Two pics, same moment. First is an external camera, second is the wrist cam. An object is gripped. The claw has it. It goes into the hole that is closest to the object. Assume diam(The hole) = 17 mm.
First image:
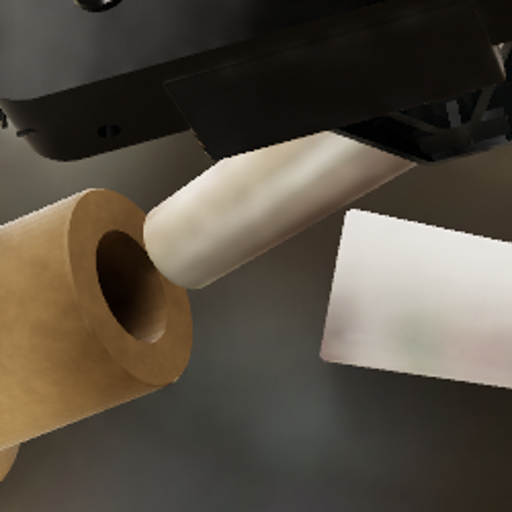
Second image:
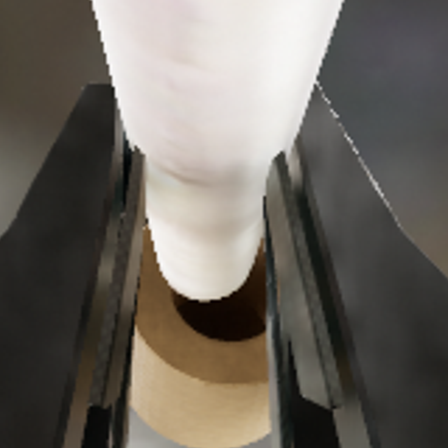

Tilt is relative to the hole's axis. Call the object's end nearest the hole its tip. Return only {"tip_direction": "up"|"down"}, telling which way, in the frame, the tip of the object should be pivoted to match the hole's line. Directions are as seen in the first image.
{"tip_direction": "up"}

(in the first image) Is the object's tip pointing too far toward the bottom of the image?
Yes

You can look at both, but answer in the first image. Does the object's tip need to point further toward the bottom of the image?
No

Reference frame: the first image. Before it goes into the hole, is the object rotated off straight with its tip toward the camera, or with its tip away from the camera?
It's rotated with its tip away from the camera.

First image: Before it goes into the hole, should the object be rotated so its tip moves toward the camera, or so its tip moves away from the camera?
It should be rotated so its tip moves toward the camera.

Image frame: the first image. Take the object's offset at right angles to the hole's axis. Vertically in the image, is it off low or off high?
High

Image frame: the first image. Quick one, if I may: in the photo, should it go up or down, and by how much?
Down, 2.4 mm

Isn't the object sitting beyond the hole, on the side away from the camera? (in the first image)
Yes

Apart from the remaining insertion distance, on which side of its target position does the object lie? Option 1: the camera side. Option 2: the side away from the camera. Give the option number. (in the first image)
2
